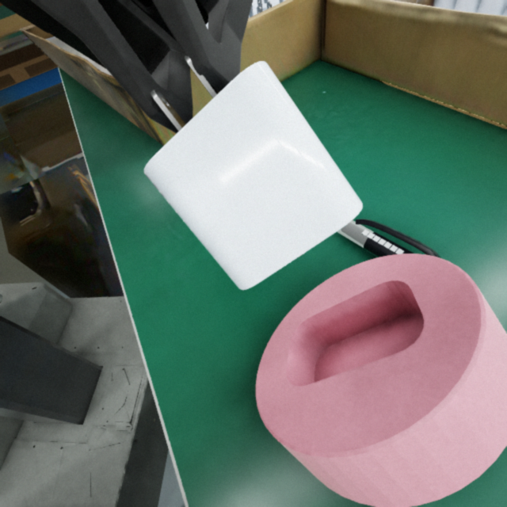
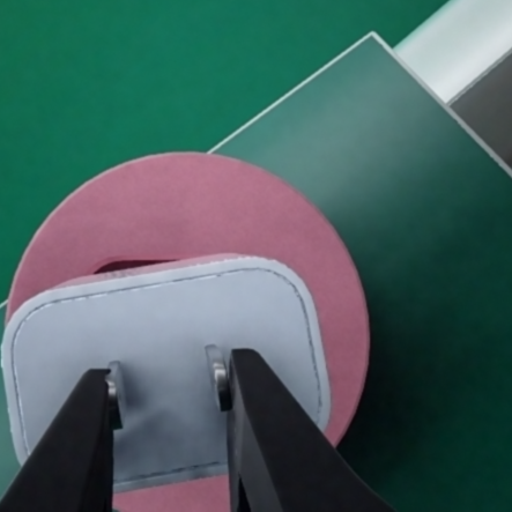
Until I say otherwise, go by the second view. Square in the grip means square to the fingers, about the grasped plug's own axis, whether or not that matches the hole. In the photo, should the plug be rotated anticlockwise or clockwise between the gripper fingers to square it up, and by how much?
It should be rotated 9.2° clockwise between the fingers.
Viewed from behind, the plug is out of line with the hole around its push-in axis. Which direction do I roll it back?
Clockwise
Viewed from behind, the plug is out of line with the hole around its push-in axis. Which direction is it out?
Counterclockwise
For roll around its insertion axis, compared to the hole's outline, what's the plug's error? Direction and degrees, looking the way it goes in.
Counterclockwise 8.6°
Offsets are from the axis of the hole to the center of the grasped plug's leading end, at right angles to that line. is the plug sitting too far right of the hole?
no
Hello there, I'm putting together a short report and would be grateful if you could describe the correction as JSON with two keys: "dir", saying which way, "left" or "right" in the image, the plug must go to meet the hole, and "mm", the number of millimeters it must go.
{"dir": "right", "mm": 5.4}
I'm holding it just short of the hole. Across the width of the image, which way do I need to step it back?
To the right.
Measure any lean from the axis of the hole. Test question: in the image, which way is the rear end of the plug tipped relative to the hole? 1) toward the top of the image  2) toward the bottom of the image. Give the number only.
2
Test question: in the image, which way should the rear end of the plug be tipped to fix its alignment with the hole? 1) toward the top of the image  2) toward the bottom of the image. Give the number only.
1
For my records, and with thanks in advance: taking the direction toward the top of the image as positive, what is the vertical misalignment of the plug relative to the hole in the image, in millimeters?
-1.3 mm
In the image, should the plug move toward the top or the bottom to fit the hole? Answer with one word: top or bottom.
top
